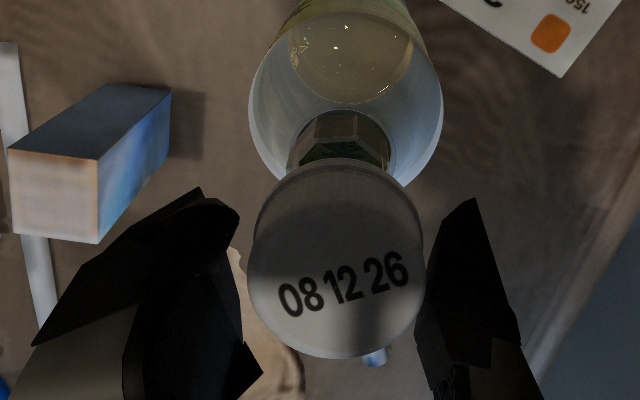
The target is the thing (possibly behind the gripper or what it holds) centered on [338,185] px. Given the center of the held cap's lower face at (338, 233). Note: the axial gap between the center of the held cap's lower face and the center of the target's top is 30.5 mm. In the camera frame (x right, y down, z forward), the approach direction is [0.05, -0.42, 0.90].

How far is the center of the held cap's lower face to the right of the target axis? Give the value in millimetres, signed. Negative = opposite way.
1
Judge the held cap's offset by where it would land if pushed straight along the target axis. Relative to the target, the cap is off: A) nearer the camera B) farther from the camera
A
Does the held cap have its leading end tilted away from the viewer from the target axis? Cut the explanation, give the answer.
Yes
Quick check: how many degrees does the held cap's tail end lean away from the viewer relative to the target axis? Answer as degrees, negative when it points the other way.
-3
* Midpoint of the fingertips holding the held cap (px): (339, 213)
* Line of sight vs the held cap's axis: 25°
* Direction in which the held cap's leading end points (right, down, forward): [0.05, -0.37, 0.93]
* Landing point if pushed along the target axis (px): (342, 174)
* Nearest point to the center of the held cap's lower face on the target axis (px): (334, 247)
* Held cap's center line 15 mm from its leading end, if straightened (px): (336, 274)
